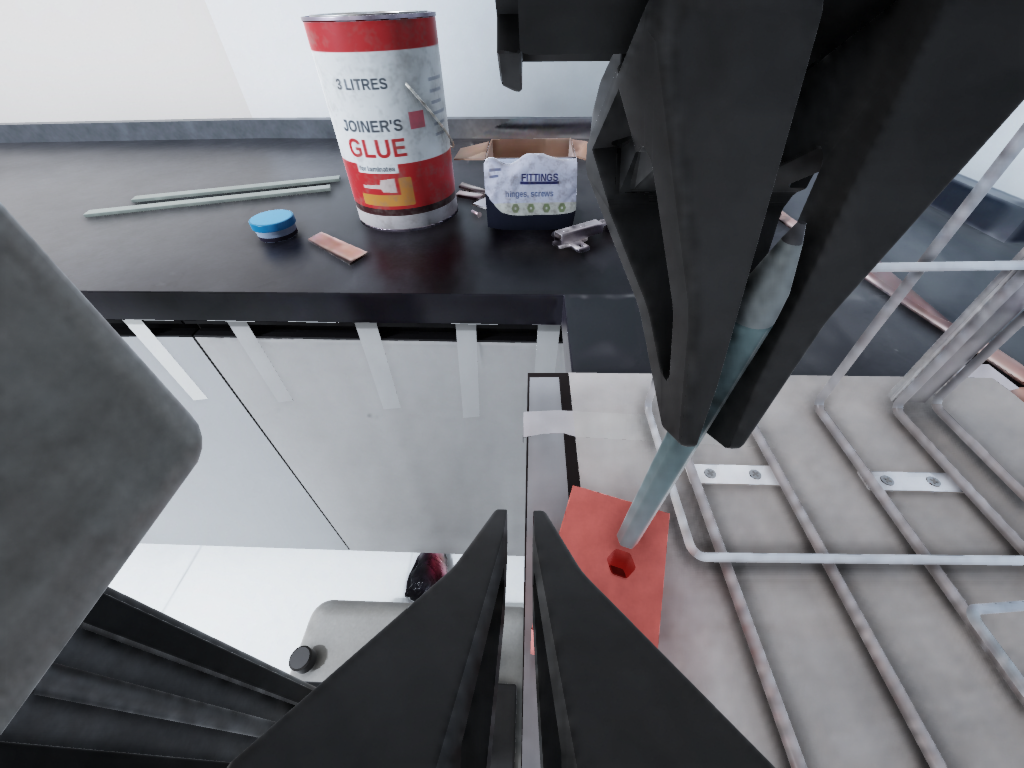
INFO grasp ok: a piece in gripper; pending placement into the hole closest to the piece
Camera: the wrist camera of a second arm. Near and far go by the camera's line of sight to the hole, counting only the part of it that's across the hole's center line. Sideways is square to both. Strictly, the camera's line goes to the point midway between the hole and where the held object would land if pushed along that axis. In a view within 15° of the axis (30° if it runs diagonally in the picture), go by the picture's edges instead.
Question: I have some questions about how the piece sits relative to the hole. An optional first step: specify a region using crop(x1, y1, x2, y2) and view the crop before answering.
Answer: crop(570, 490, 670, 590)
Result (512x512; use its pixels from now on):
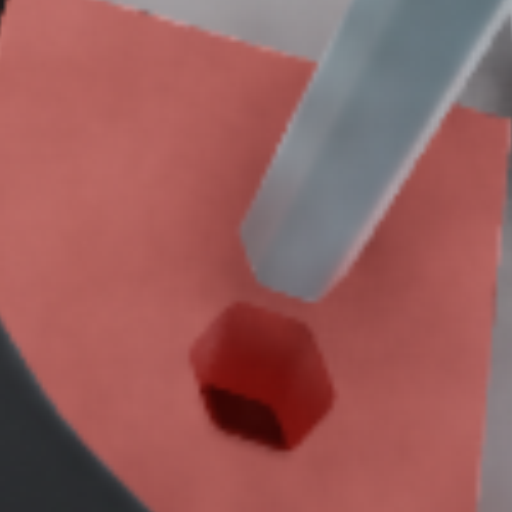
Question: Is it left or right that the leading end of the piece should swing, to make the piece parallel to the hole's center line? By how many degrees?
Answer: Right, 3 deg
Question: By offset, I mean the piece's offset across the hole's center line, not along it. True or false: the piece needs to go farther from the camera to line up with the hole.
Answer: False
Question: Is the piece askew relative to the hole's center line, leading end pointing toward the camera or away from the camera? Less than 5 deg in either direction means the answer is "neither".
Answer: neither
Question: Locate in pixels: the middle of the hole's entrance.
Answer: [261, 374]
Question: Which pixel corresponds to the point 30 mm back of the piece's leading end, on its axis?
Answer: [383, 86]
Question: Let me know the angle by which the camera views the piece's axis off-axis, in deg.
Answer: 25 deg
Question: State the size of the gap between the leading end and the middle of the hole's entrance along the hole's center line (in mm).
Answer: 9.3 mm
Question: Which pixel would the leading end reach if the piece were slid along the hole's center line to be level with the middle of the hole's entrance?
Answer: [273, 298]
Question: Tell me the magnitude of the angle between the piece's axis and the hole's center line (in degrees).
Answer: 4 deg
